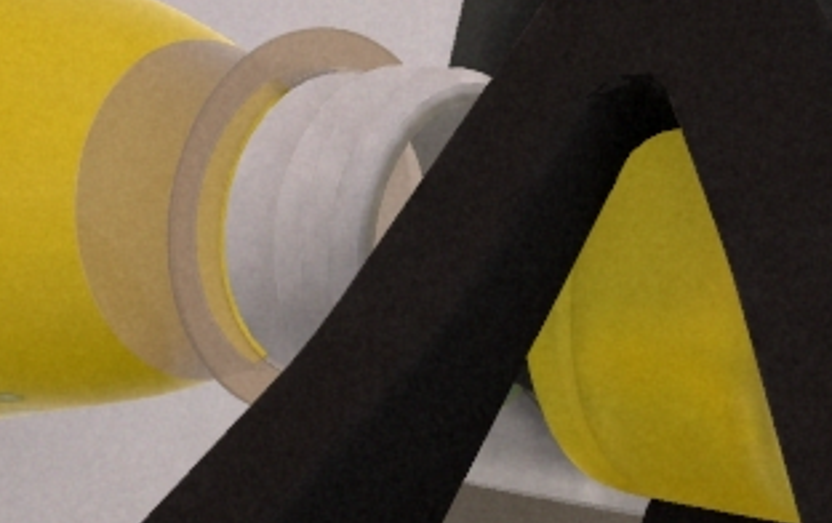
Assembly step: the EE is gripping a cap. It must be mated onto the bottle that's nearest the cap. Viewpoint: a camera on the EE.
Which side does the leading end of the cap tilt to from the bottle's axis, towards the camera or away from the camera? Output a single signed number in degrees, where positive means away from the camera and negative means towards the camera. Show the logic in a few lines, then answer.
If it were straight, the cap would be seen about 57° from end-on
It's seen about 56° from end-on
Its back end leans 57 - 56 = 1° towards the camera, so its leading end points away from the camera
Final answer: 1
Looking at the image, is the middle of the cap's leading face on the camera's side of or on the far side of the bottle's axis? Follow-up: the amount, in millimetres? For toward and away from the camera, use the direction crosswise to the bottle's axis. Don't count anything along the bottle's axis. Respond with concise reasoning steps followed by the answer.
Leading end at [657, 269], bottle at [469, 241]
Gap along the axis ≈ 19.3 mm
Pushed straight on, it lands at [448, 242]
Its miss has a component of 20.9 px towards the camera
Scale that way ≈ 8.25 px/mm
Offset = 20.9 / 8.25 = 2.5 mm
Final answer: camera's side, 2.5 mm
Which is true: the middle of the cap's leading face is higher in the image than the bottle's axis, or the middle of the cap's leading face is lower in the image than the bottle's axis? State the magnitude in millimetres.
lower, 0.2 mm
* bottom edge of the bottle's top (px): [447, 406]
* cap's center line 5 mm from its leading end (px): [716, 278]
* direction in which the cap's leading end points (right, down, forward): [-0.80, -0.11, 0.59]
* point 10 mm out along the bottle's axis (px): [572, 254]
